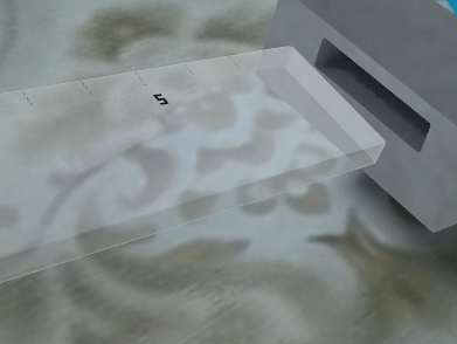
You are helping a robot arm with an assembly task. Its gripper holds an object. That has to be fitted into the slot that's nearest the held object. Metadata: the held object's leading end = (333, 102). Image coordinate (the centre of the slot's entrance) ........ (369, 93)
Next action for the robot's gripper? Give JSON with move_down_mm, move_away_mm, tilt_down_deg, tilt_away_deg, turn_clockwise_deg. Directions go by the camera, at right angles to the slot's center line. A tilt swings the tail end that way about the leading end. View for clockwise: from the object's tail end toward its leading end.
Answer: {"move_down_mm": -0.3, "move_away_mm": -4.6, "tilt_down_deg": -1, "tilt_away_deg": 1, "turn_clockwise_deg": -7}
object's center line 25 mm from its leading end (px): (230, 126)
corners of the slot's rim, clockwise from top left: (323, 36), (431, 123), (419, 153), (313, 65)
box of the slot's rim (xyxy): [313, 36, 431, 153]
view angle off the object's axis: 46.6°
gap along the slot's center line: 5 mm
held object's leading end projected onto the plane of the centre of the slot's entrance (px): (353, 98)
